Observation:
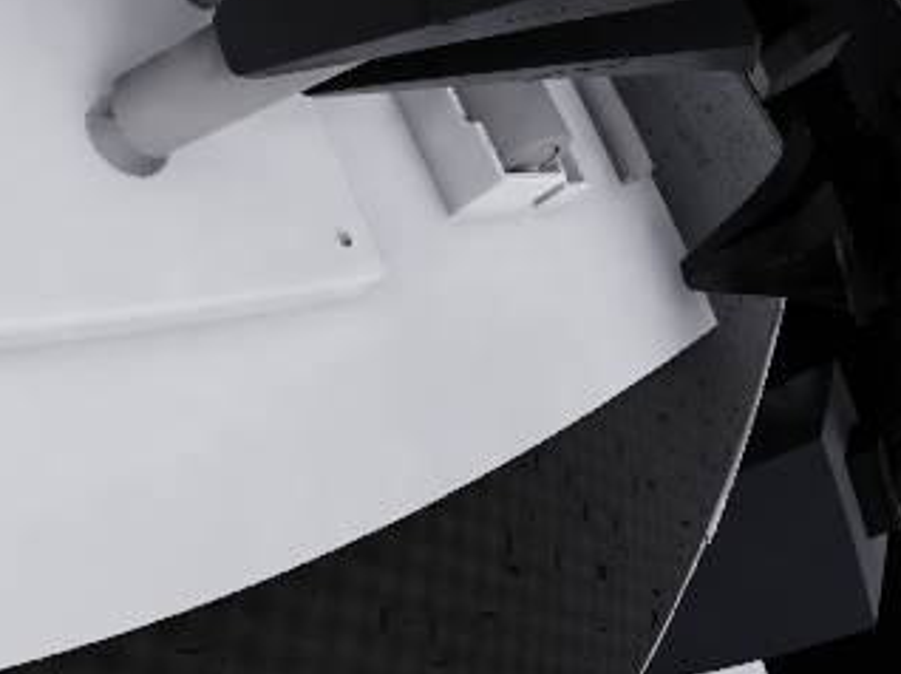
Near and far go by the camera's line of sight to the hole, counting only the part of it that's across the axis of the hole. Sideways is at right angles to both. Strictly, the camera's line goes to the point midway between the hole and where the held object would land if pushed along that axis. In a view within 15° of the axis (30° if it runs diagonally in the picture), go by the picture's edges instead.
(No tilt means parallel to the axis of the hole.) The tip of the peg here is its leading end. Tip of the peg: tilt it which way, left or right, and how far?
16° to the right
